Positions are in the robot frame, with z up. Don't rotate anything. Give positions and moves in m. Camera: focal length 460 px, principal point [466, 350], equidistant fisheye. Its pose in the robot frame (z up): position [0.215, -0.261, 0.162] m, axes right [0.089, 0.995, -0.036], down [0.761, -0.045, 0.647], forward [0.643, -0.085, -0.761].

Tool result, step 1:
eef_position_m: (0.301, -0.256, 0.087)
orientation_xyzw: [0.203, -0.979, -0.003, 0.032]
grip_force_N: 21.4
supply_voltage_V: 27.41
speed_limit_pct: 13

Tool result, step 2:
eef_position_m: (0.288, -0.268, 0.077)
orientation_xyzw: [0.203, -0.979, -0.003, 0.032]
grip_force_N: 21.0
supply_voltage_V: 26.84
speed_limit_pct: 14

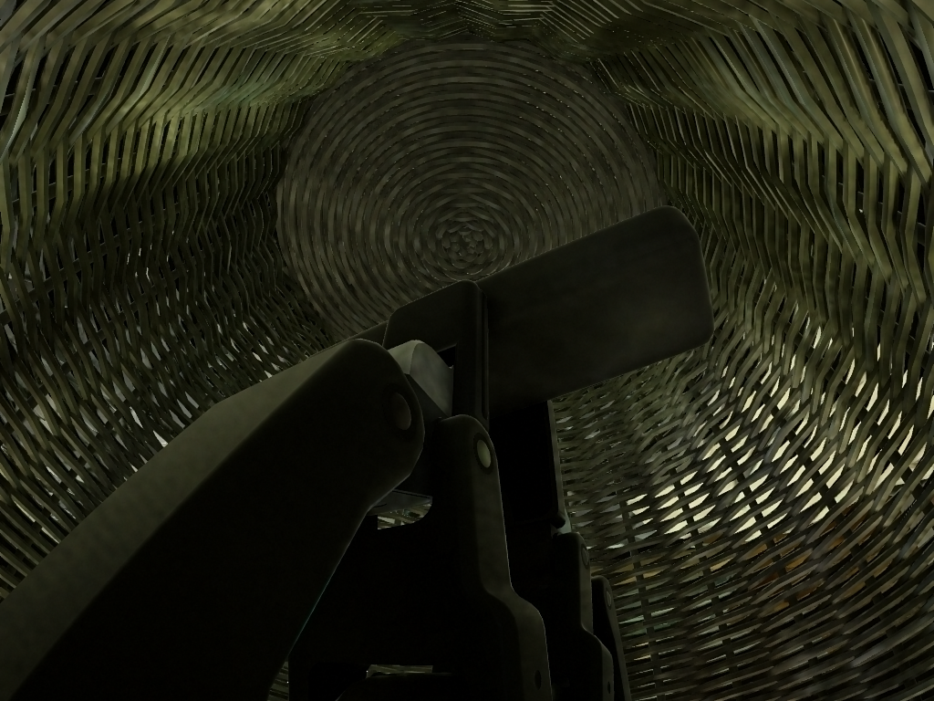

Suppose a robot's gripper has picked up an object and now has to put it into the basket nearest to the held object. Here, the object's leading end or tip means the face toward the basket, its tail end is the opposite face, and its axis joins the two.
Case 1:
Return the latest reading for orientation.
[0.203, -0.979, -0.003, 0.032]
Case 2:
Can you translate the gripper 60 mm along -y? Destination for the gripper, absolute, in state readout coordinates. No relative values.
(0.288, -0.328, 0.077)
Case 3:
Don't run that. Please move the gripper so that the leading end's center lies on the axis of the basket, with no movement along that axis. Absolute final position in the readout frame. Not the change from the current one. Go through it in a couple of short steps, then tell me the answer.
Now at (0.288, -0.268, 0.077)
Move by (0.021, -0.017, 0.000)
x: 0.288 + 0.021 = 0.309
y: -0.268 - 0.017 = -0.285
z: 0.077 + 0.000 = 0.077
=> (0.309, -0.285, 0.077)
